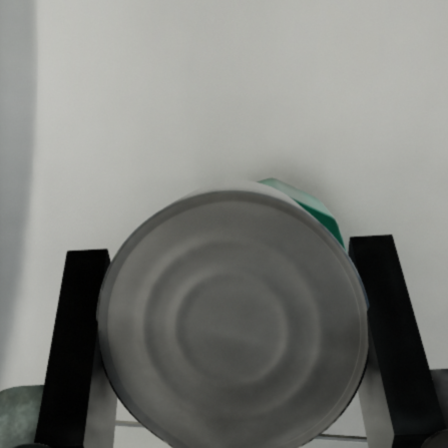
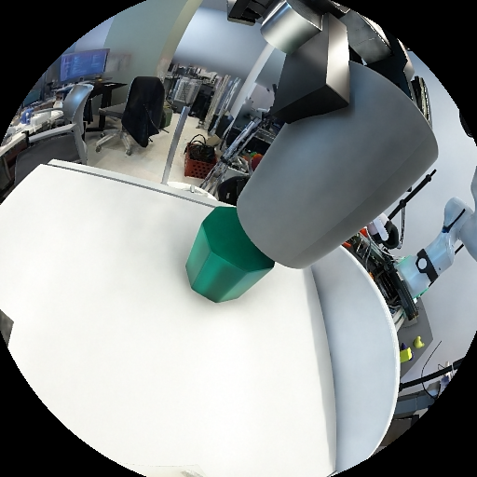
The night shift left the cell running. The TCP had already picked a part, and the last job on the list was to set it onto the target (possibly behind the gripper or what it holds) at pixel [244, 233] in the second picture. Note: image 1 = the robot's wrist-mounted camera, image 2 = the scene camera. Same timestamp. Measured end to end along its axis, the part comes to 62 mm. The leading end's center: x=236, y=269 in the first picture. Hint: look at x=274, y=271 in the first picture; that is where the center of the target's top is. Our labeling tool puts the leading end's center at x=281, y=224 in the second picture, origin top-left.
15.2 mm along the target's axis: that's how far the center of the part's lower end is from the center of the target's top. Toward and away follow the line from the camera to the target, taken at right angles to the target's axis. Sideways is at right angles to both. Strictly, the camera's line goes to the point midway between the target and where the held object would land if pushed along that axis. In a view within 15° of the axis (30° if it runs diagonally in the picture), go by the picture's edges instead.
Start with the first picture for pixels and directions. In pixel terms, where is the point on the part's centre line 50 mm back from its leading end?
x=232, y=313
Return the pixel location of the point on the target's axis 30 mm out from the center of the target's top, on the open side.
x=281, y=302
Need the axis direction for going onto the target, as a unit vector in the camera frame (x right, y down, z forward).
[0.06, -0.14, 0.99]
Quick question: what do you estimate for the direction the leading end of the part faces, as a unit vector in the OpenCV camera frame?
[0.07, -0.07, 1.00]
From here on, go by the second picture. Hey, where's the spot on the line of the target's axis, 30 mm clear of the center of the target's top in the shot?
x=278, y=184
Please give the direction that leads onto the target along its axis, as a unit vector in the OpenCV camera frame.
[-0.41, 0.60, 0.68]
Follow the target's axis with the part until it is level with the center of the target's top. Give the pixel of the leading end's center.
x=263, y=244
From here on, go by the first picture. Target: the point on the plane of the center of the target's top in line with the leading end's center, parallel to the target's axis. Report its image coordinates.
x=236, y=256
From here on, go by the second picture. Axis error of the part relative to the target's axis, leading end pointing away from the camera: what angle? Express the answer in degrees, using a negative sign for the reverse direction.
3.1
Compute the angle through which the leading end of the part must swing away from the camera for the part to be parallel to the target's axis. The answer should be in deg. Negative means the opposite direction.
-3.1
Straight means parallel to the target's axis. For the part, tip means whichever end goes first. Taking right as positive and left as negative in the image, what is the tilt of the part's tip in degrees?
-3.1°
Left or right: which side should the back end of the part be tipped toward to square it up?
Left
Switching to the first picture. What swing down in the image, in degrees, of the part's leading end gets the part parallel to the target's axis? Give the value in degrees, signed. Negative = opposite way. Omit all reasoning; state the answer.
-4.3
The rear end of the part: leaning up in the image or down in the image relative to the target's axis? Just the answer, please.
Up
